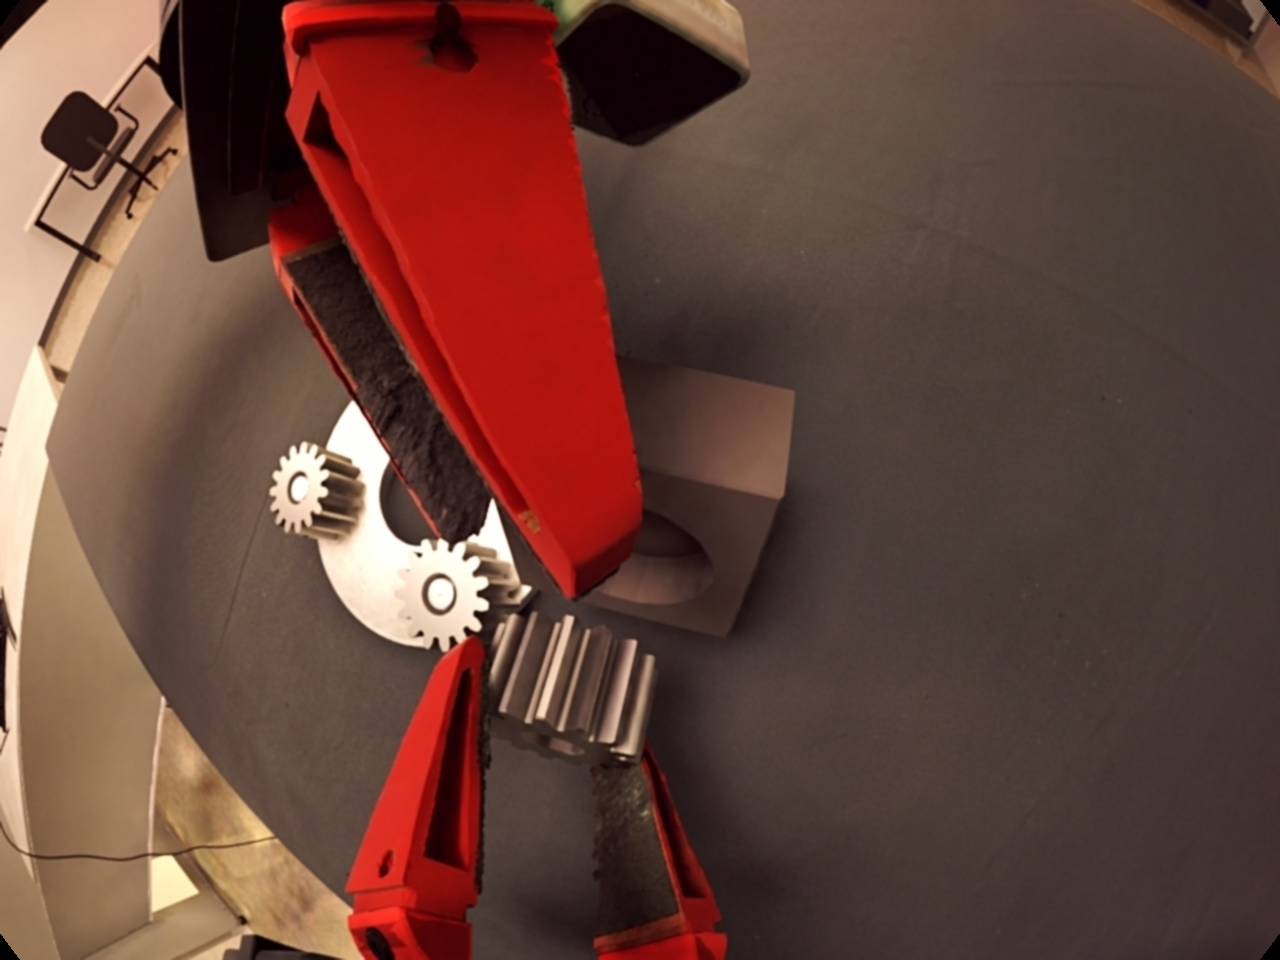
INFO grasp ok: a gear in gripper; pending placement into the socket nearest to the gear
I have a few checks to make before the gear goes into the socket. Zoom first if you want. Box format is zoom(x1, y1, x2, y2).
zoom(430, 470, 780, 820)
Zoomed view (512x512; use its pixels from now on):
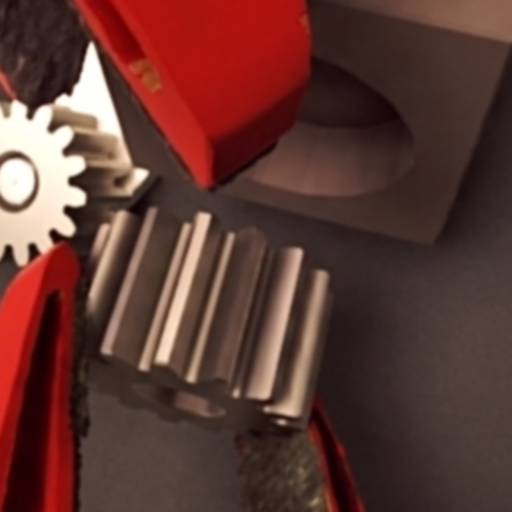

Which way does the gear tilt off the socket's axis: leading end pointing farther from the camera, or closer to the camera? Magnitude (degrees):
farther, 4 degrees

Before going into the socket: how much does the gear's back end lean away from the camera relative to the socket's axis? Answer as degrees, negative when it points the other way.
-4

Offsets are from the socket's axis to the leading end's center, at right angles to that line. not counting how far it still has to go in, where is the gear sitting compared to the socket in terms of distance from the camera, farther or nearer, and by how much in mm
farther, 20.3 mm

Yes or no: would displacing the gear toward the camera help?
Yes

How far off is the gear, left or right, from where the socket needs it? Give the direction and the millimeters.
2.4 mm left
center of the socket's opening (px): (280, 127)
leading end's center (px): (215, 266)
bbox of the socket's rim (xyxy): [153, 38, 413, 196]
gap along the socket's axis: 19.6 mm
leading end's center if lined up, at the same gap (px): (243, 232)
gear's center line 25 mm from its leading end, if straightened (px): (168, 398)
